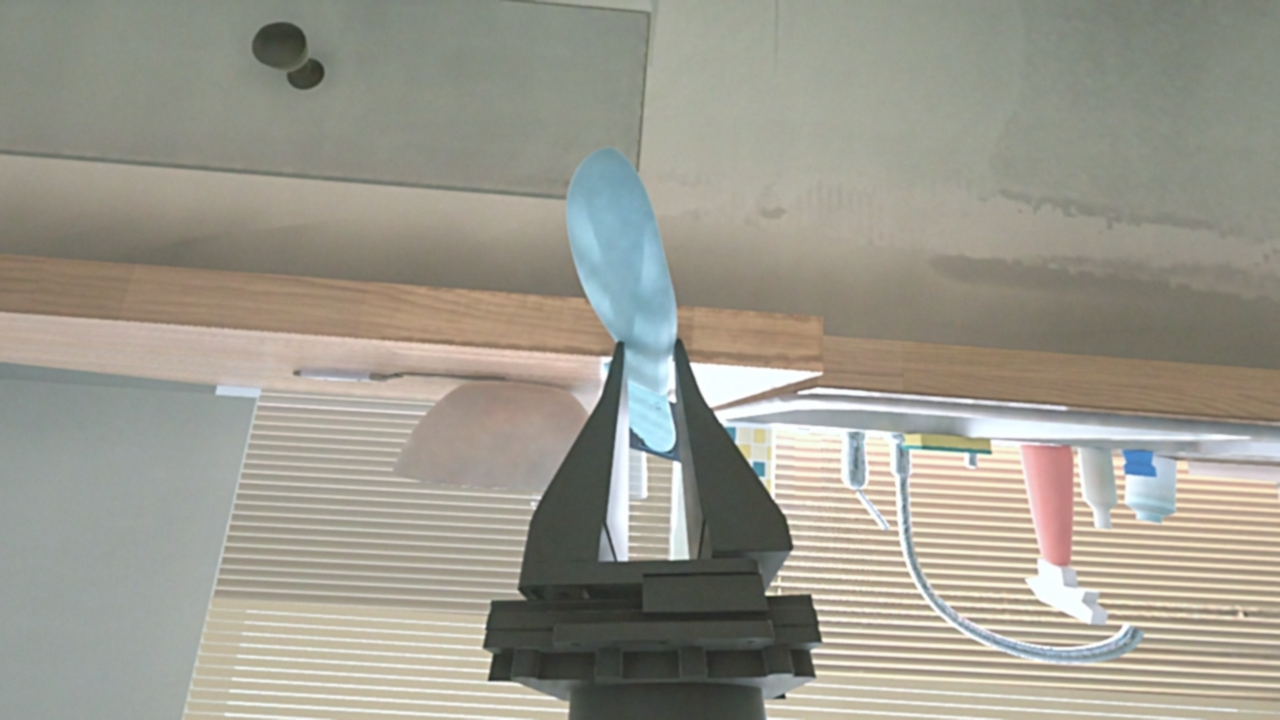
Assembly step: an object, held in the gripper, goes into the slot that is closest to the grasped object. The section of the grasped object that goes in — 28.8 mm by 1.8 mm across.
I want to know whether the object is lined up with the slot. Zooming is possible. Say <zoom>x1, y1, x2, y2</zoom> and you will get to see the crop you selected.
<zoom>580, 390, 690, 500</zoom>
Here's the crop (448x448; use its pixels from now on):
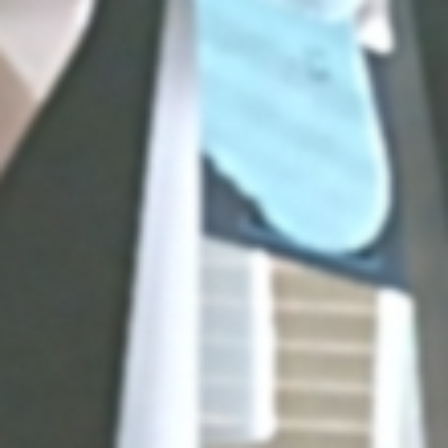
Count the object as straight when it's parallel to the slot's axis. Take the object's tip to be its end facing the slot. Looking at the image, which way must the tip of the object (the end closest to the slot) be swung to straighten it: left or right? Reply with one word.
left
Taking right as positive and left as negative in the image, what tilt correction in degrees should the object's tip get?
-2°
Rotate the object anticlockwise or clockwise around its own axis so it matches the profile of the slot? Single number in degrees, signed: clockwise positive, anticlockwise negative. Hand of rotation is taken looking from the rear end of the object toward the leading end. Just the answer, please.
-4
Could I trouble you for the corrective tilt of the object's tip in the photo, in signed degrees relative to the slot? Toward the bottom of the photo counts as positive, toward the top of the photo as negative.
-14°
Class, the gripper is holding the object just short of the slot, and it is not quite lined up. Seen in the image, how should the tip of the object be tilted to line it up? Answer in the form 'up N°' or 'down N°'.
up 14°
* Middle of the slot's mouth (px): (310, 242)
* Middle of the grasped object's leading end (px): (310, 242)
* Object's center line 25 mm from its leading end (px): (306, 214)
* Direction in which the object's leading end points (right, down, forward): [0.07, 0.41, 0.91]
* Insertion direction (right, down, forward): [0.04, 0.18, 0.98]
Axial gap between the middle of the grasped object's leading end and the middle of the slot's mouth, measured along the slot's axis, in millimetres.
Can't tell exactly when looking along the axis: probably 0 to 24 mm. A look from the side would help.
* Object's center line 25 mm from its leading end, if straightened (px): (310, 247)
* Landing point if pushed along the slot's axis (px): (310, 242)
